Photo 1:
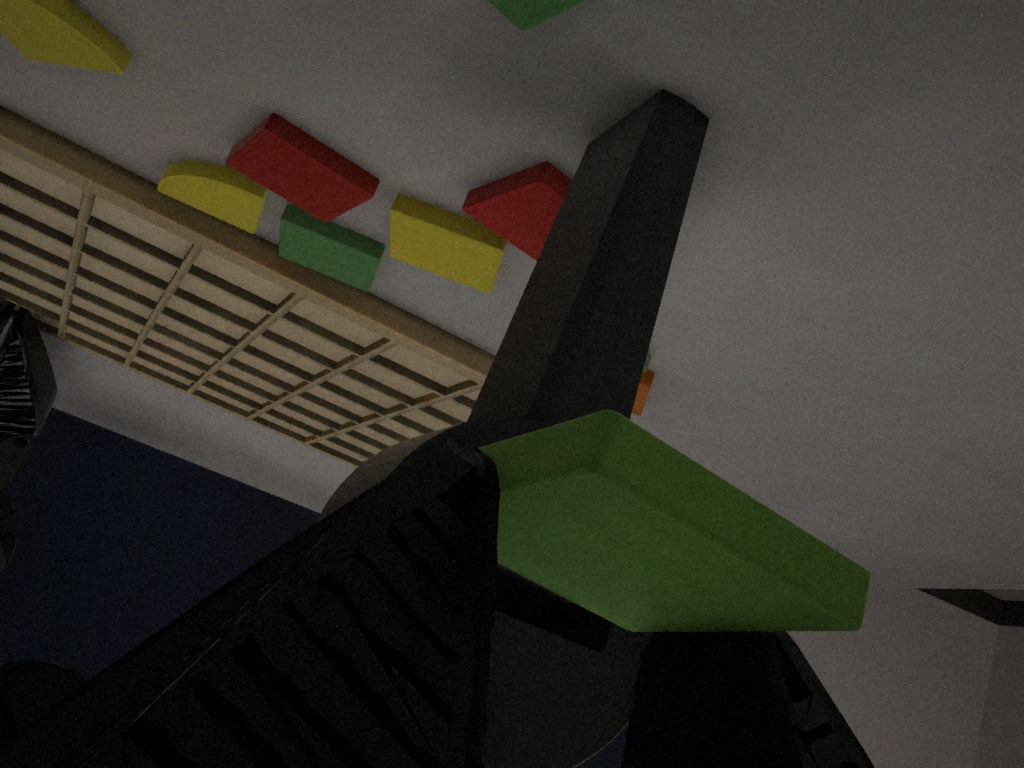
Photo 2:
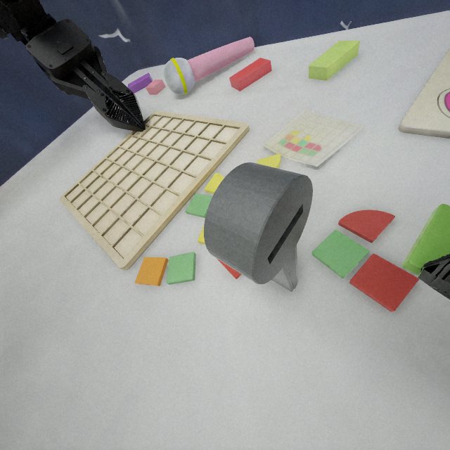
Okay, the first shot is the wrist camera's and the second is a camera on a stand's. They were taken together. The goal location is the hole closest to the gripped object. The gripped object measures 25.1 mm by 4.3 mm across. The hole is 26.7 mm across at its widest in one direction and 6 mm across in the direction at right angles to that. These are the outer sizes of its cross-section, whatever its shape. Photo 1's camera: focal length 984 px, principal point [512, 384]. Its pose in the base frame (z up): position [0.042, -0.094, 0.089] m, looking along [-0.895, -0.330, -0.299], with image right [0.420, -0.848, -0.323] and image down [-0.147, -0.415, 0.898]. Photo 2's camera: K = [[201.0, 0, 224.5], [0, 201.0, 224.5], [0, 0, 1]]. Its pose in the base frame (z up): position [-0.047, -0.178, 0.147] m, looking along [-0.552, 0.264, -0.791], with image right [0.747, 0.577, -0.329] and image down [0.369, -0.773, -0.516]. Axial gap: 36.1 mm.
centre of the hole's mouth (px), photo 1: [522, 594]
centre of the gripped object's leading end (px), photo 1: [528, 552]
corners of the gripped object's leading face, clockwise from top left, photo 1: [416, 464], [642, 587], [630, 633], [397, 512]
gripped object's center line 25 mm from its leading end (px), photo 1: [743, 526]
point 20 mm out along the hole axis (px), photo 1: [603, 602]
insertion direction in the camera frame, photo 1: [-0.42, 0.15, 0.90]
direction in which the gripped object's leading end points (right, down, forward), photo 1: [-0.54, 0.21, 0.82]
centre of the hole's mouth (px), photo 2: [286, 233]
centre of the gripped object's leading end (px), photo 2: [421, 233]
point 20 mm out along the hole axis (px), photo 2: [341, 256]
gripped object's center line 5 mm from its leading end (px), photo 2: [441, 242]
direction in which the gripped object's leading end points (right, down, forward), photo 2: [-0.72, -0.50, 0.48]
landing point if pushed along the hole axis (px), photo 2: [307, 198]
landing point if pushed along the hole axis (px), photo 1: [395, 550]

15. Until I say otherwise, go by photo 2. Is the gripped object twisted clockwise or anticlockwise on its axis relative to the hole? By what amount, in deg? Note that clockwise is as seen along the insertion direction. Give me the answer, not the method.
clockwise, 3°

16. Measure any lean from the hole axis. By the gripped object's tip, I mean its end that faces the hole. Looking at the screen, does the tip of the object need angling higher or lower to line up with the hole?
Lower

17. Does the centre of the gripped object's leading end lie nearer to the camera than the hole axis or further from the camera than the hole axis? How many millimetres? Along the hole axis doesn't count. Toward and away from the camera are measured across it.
further, 7.9 mm

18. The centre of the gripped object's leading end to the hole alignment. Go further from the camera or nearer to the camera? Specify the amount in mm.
nearer, 7.9 mm
